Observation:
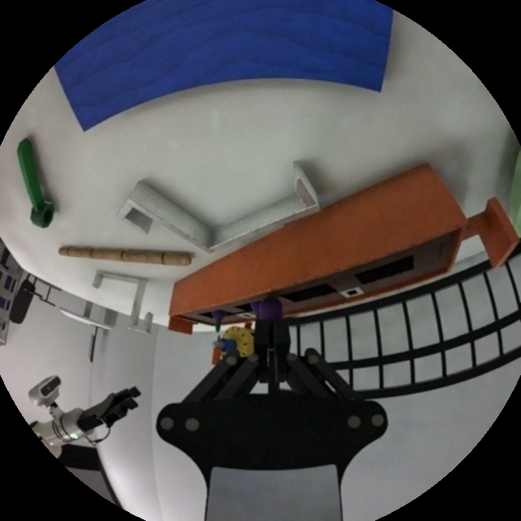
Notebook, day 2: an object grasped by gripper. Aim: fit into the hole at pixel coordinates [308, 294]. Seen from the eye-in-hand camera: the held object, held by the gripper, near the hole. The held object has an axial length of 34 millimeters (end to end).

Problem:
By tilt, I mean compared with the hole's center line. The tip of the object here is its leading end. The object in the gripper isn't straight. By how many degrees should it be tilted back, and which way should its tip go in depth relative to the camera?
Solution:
11.8°, tip toward the camera
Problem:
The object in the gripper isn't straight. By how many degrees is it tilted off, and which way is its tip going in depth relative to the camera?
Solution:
11.8°, tip away from the camera
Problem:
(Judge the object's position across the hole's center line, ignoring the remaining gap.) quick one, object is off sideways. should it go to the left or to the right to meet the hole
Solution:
to the right
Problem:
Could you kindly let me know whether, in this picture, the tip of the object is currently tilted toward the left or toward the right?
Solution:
The tip is tilted toward the left.
